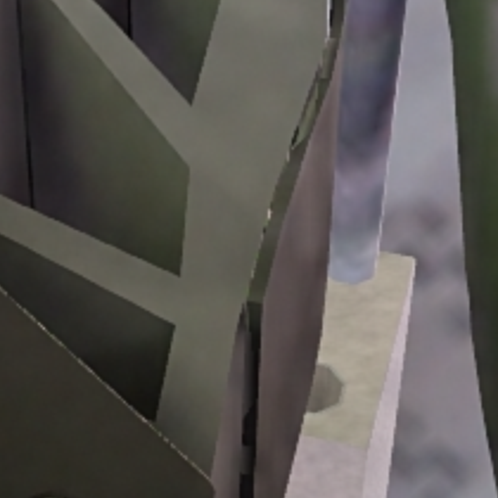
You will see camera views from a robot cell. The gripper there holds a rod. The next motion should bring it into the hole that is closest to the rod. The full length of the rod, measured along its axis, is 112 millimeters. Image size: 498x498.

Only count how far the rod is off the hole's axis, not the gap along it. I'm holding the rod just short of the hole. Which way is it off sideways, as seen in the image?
Right.

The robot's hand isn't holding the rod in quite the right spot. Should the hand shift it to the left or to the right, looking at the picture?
It should shift it to the left.

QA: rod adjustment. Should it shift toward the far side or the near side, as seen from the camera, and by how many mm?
Far side, 3 mm

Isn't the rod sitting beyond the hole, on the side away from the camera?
No

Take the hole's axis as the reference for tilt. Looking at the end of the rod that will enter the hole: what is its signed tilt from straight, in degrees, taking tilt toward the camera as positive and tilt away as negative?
3°

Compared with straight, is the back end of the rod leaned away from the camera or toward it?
Away from the camera

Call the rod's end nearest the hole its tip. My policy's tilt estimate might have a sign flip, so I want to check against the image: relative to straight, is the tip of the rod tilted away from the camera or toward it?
The tip is tilted toward the camera.
